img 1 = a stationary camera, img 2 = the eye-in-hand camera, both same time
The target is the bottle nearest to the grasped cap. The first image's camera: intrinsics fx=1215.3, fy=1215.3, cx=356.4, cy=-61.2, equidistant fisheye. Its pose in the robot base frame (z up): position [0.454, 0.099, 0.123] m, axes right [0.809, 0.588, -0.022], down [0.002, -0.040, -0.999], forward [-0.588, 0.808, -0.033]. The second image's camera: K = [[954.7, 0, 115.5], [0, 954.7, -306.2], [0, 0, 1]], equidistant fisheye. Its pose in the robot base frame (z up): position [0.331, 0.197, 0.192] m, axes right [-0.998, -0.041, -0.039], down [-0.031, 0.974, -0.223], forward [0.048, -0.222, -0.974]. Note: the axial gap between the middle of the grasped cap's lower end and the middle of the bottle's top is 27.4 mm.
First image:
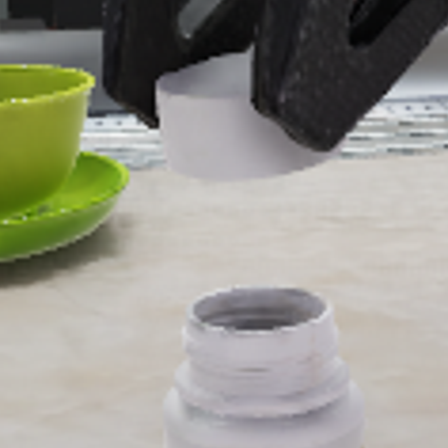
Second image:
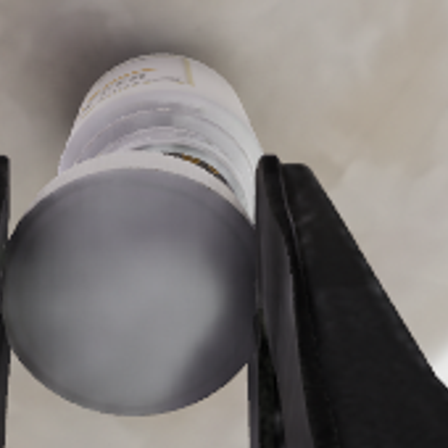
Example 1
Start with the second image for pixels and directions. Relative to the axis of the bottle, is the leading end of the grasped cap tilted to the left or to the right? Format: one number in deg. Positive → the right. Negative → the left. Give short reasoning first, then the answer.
Leading end at [135, 268]
10 mm back along its center line: [134, 291]
If it were straight, that would be at [133, 301]
The difference has a component of 0.6 px to the right
At about 9.62 px/mm, that's 0.6 / 9.62 = 0.1 mm
Its back end leans asin(0.1 / 10) = 1° that way, so its leading end points to the left
=> -1
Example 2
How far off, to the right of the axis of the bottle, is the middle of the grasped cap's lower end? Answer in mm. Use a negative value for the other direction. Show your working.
Leading end at [135, 268], bottle at [163, 222]
Gap along the axis ≈ 27.4 mm
Pushed straight on, it lands at [139, 200]
Its miss has a component of 24.6 px to the left
Scale that way ≈ 7.07 px/mm
Offset = 24.6 / 7.07 = 3.5 mm
=> -3.5
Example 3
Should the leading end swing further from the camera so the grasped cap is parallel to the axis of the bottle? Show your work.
If it were straight, the grasped cap would be seen about 22° from end-on
It's seen about 14° from end-on
Its back end leans 22 - 14 = 8° nearer to the camera, so its leading end points further from the camera
=> no
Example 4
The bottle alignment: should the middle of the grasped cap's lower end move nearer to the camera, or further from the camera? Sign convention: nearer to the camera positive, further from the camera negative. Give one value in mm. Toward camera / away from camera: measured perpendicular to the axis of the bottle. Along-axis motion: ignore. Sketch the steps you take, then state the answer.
The second image: leading end at [135, 268], bottle at [163, 222]
The first image: leading end at [256, 150], bottle at [259, 307]
Let g be the gap along the axis, d the offset away from the second image's camera, and s the offset to the right in the second image
s ≈ -3.5 mm
In the second image it looks 5.4 mm out along the axis: 0.32 g + 0.95 d + 0.04 s = 5.4
In the first image it looks 24.3 mm out along the axis: 0.94 g + 0.25 d + 0.21 s = 24.3
Solving: g = 27.6 mm, d = -3.4 mm
=> -3.4
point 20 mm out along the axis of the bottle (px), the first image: [254, 189]
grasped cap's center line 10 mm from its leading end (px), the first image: [248, 88]
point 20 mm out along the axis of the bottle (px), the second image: [165, 272]
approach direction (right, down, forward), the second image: [0.04, 0.22, 0.97]
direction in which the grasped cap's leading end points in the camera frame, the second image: [0.03, 0.34, 0.94]
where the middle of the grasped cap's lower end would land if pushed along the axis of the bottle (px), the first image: [262, 317]
